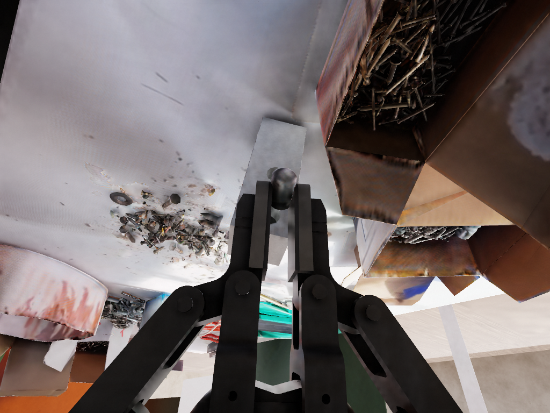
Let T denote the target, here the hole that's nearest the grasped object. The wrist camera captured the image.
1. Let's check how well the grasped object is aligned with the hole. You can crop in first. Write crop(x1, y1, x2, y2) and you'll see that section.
crop(210, 160, 360, 310)
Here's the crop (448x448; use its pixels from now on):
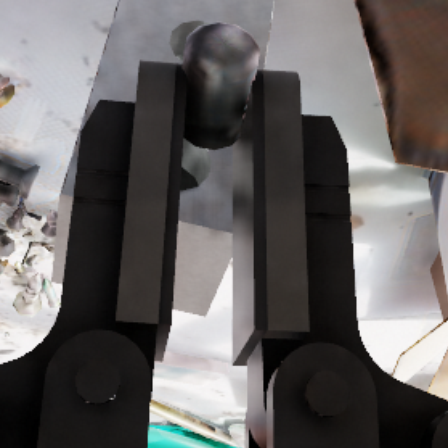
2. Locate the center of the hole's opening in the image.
(176, 160)
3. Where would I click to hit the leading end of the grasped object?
(210, 121)
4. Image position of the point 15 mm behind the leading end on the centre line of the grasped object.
(221, 54)
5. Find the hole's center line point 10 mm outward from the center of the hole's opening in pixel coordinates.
(185, 127)
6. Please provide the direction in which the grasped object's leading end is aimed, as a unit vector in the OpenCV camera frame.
[-0.08, 0.58, 0.81]
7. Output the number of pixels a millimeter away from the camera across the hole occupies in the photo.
4.6
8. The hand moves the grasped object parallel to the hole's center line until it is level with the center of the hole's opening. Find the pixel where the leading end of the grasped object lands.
(182, 209)
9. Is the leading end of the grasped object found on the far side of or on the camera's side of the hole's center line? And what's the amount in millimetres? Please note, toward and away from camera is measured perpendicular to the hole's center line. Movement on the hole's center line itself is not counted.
Camera's side, 9.4 mm
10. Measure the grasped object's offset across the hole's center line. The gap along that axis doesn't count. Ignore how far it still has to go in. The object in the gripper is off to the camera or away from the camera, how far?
To the camera, 9.4 mm.
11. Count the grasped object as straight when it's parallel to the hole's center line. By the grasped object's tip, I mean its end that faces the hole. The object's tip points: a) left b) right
b
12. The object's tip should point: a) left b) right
a
